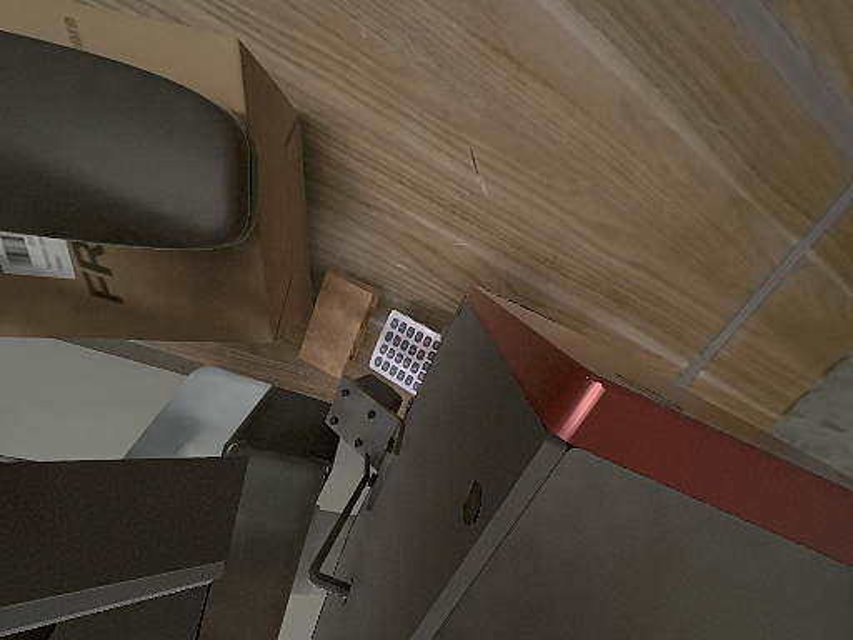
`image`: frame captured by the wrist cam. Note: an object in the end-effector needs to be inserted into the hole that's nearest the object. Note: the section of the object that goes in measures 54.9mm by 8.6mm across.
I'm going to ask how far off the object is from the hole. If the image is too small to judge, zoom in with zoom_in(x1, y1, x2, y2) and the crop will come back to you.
zoom_in(300, 210, 470, 380)
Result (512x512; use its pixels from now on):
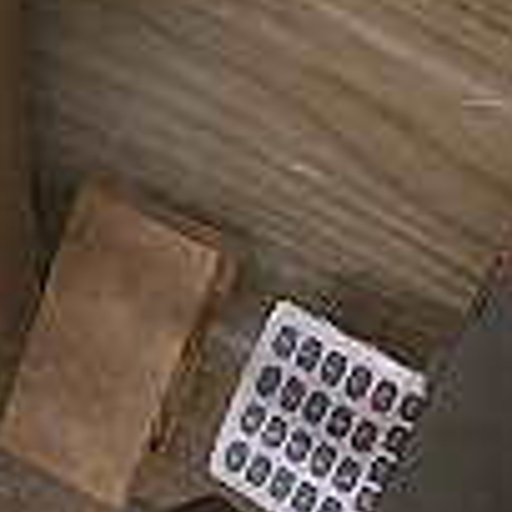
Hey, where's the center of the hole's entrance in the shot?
[184, 374]
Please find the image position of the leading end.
[242, 383]
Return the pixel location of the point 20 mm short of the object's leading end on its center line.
[302, 418]
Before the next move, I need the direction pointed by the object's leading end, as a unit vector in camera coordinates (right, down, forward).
[-0.86, -0.46, 0.24]
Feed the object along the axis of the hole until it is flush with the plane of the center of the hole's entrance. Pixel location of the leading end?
[178, 351]
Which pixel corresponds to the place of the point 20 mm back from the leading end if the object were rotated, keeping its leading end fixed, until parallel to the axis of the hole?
[306, 416]
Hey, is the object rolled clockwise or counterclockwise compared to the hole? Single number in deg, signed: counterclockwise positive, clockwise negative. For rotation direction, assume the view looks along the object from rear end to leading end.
-1
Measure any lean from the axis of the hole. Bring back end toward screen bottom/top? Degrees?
Toward screen top, 3°
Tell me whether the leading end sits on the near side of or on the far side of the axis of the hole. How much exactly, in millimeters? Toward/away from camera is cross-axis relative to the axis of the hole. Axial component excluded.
Hard to tell from this view: probably between 23.0 mm to the near side and 0.0 mm. I'd look again from closer, or from another side.
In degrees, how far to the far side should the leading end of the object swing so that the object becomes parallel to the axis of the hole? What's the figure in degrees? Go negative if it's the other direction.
-9
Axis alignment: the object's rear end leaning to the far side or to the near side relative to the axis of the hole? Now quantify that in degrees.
9° to the near side
